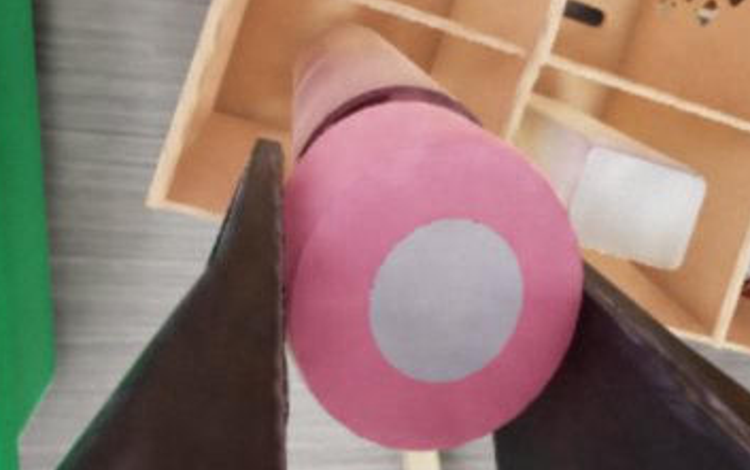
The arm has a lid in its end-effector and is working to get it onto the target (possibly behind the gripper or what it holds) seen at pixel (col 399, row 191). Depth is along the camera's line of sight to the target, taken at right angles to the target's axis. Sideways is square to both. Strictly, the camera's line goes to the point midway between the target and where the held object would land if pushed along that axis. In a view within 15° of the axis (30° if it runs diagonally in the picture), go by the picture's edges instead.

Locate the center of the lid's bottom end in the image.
(401, 225)

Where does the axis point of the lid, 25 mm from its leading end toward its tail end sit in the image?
(448, 300)

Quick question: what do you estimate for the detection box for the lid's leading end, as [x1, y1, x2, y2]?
[276, 101, 515, 350]

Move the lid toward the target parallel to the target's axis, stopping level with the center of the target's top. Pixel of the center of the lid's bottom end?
(393, 206)

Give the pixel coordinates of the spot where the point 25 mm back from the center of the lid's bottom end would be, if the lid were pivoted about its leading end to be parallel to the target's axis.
(436, 311)

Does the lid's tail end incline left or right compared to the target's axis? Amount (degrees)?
Right, 5°

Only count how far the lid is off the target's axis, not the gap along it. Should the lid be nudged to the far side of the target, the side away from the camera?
No

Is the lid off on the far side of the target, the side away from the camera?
Yes
